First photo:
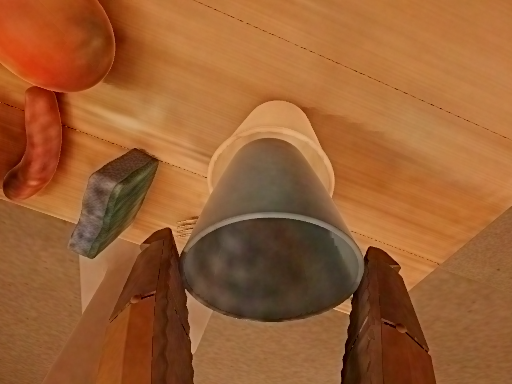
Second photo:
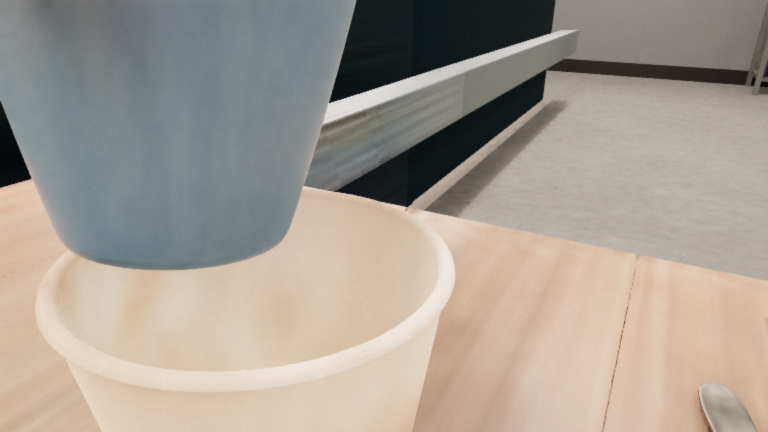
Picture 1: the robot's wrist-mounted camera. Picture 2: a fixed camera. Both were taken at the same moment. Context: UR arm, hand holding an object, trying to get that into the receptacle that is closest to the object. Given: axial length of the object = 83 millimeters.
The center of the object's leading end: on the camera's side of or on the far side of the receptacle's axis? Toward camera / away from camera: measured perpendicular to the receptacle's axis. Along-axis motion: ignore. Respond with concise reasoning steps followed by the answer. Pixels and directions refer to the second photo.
The second photo: leading end at (181, 231), receptacle at (259, 252)
The first photo: leading end at (268, 168), receptacle at (269, 187)
Let g be the gap along the axis, d the offset away from the second photo's camera, and s the offset to the right in the second photo
s ≈ -16.6 mm
In the second photo it looks 6.6 mm out along the axis: 0.9 g + 0.44 d + 0.03 s = 6.6
In the first photo it looks -2.2 mm across the axis (right is positive): 0.86 d + 0.5 s = -2.2
Solving: g = 4.4 mm, d = 7.1 mm
So: far side

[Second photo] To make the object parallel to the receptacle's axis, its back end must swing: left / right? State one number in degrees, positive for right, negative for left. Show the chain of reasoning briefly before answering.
Leading end at (181, 231)
30 mm back along its center line: (178, 99)
If it were straight, that would be at (162, 100)
The difference has a component of 15.6 px right
At about 5.05 px/mm, that's 15.6 / 5.05 = 3.1 mm
Its back end leans asin(3.1 / 30) = 6° that way, so its leading end points left
So: -6

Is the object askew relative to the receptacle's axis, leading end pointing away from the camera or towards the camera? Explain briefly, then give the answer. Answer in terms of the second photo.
If it were straight, the object would be seen about 67° from end-on
It's seen about 70° from end-on
Its back end leans 70 - 67 = 3° away from the camera, so its leading end points towards the camera
So: towards

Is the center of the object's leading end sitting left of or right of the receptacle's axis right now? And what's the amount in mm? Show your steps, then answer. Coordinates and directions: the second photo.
Leading end at (181, 231), receptacle at (259, 252)
Gap along the axis ≈ 4.4 mm
Pushed straight in, it lands at (183, 248)
Its miss has a component of 74.5 px left
Scale that way ≈ 4.49 px/mm
Offset = 74.5 / 4.49 = 16.6 mm
So: 16.6 mm left

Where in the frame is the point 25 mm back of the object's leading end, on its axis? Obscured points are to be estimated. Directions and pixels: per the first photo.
(268, 193)

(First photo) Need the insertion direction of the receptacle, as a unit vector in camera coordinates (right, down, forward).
[0.11, -0.59, 0.80]

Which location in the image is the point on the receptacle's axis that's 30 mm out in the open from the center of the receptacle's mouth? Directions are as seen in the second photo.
(248, 124)

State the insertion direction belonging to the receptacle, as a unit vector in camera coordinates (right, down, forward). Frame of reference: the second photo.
[-0.02, 0.92, 0.39]

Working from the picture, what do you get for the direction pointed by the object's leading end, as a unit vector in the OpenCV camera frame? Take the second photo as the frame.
[-0.10, 0.95, 0.31]

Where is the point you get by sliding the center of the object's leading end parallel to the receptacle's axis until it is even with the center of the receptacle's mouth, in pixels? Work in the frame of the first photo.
(268, 165)
